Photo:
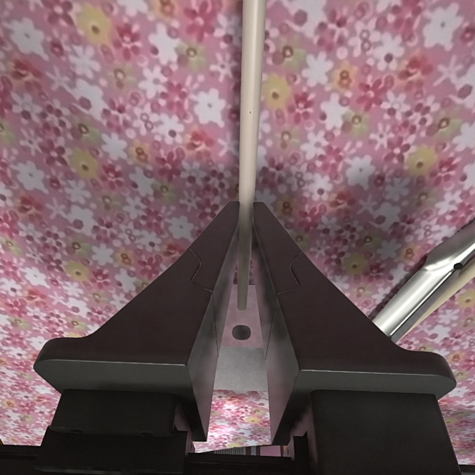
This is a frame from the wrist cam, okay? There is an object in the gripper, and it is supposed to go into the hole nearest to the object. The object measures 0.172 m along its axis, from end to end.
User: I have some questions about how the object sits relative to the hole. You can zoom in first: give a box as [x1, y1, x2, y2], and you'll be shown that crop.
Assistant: [180, 240, 310, 370]
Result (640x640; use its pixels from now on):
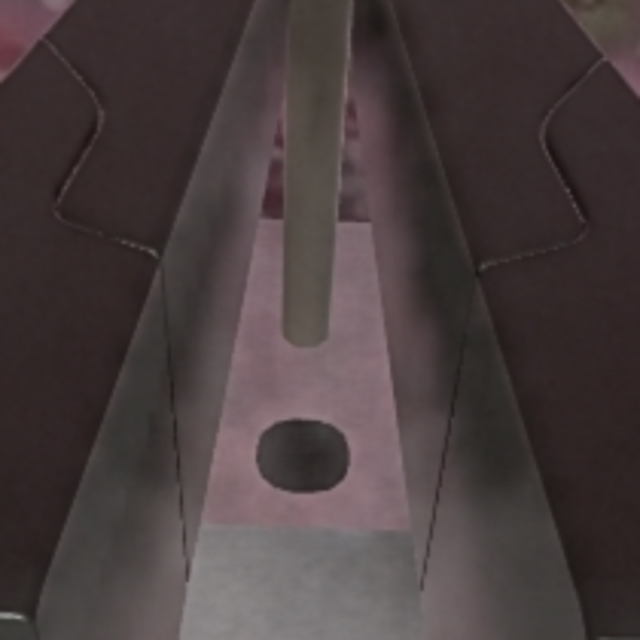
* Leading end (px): (305, 333)
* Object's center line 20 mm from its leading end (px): (312, 164)
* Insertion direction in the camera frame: [-0.02, 0.82, 0.57]
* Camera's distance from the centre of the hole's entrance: 17.3 cm
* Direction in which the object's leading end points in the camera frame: [-0.02, 0.82, 0.57]
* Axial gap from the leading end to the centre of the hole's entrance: 19.0 mm
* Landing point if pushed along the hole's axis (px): (299, 473)
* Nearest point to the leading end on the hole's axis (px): (308, 316)
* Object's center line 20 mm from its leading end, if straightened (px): (312, 163)
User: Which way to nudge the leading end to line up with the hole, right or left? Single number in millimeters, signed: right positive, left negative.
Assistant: 0.2
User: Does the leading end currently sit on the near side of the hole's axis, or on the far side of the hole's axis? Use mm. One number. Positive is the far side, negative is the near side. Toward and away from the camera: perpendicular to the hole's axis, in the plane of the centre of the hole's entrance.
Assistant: -2.2
